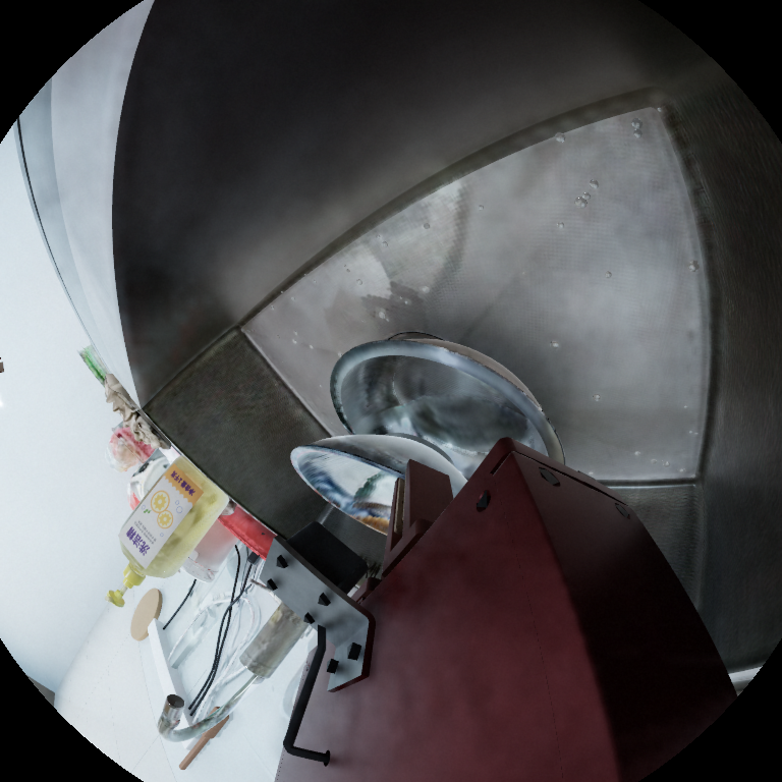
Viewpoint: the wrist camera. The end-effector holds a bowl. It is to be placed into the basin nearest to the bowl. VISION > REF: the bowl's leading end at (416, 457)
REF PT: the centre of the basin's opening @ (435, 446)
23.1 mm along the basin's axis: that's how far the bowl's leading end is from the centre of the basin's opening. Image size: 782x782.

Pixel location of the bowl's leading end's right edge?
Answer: (453, 473)
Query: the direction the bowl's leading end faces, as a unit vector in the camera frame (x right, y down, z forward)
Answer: [0.41, -0.72, 0.56]
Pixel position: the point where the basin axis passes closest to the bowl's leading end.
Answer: (424, 467)
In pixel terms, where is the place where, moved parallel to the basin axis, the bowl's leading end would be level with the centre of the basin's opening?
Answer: (428, 436)
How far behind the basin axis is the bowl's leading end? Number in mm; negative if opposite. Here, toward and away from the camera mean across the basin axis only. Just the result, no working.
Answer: -10.0
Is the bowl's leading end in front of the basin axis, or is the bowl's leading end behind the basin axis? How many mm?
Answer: in front, 10.0 mm
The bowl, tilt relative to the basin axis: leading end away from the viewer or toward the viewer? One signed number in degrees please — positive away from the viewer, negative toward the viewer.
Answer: -1
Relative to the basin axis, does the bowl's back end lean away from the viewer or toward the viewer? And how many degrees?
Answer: away, 1°
